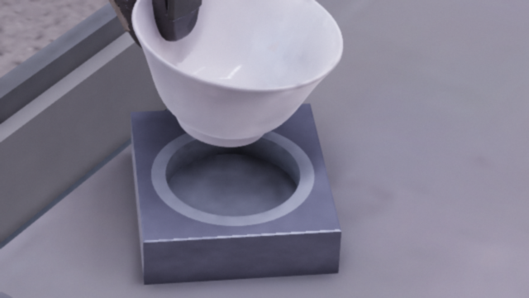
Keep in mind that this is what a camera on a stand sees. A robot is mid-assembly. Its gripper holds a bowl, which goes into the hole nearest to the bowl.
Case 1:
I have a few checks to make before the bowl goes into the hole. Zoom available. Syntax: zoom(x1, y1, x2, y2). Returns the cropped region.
zoom(60, 0, 350, 290)
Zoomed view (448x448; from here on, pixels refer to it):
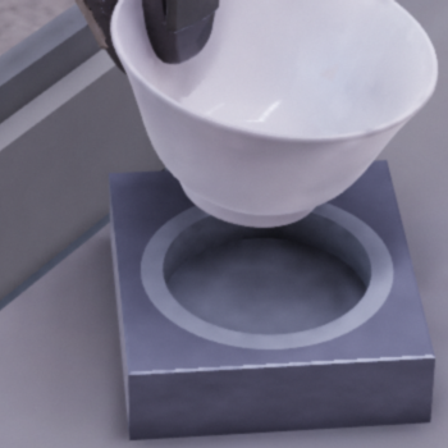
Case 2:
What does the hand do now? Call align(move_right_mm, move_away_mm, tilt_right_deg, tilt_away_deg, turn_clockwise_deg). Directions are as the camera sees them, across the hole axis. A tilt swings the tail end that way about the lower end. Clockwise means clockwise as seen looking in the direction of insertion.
align(7.6, -11.6, -8, 0, 0)
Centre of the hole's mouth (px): (267, 268)
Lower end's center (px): (249, 184)
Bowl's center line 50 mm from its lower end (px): (268, 80)
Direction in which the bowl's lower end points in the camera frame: [-0.16, 0.79, 0.59]
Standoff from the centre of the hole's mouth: 33 mm
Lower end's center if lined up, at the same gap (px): (268, 202)
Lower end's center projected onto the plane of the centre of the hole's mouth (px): (248, 249)
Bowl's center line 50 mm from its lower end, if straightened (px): (251, 79)
